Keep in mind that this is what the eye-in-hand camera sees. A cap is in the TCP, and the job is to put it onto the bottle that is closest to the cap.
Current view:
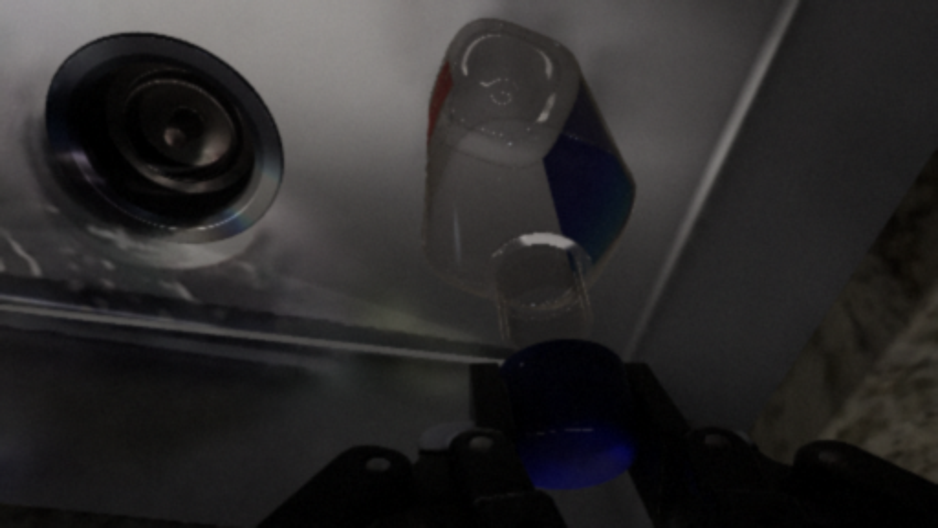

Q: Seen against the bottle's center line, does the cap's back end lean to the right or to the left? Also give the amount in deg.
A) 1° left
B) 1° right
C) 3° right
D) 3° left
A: D
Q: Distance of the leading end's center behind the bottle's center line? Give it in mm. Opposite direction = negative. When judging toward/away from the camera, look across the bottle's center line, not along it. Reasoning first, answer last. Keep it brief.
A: Leading end at [559, 378], bottle at [546, 324]
Gap along the axis ≈ 22.6 mm
Pushed straight on, it lands at [548, 318]
Its miss has a component of 5.6 px toward the viewer
Scale that way ≈ 2.86 px/mm
Offset = 5.6 / 2.86 = 2.0 mm
Answer: -2.0
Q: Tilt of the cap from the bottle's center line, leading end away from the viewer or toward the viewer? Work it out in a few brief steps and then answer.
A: Leading end at [559, 378]
20 mm back along its center line: [570, 454]
If it were straight, that would be at [572, 444]
The difference has a component of 11.0 px away from the viewer
At about 3.02 px/mm, that's 11.0 / 3.02 = 3.6 mm
Its back end leans asin(3.6 / 20) = 10° that way, so its leading end points toward the viewer
Answer: Toward
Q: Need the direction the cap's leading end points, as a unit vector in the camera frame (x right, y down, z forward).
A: [-0.02, -0.72, 0.70]
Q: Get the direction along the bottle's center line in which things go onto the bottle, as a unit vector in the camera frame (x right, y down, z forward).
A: [-0.03, -0.57, 0.82]
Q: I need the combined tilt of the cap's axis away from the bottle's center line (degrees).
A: 11
